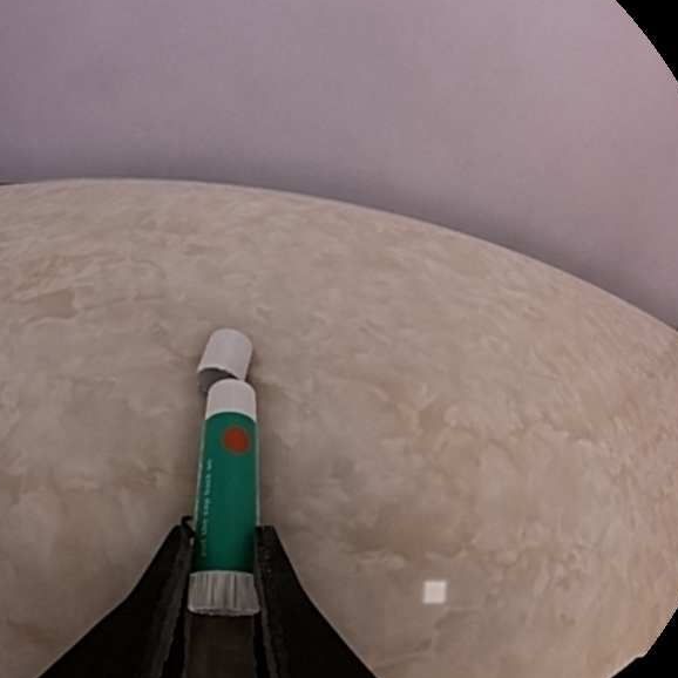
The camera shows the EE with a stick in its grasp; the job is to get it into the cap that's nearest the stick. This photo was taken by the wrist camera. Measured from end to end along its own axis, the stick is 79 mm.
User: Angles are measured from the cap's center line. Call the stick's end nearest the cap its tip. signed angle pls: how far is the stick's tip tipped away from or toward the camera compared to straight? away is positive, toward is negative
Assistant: +9.4°
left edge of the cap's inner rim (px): x=196, y=375
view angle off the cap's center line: 55.2°
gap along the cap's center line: 5.4 mm
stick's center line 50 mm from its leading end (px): x=226, y=517
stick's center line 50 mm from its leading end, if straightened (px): x=194, y=518
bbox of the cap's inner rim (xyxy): [196, 367, 240, 396]
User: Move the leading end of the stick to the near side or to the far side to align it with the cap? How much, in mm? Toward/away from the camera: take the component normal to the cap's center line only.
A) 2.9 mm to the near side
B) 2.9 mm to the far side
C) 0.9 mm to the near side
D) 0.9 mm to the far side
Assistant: B
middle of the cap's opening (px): x=218, y=382
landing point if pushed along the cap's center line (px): x=235, y=383
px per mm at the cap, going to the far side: 1.4
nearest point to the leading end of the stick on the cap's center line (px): x=214, y=393
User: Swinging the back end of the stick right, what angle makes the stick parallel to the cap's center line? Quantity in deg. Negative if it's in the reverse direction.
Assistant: -10.2
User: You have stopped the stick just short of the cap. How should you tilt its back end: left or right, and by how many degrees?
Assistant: Left, 10.2°
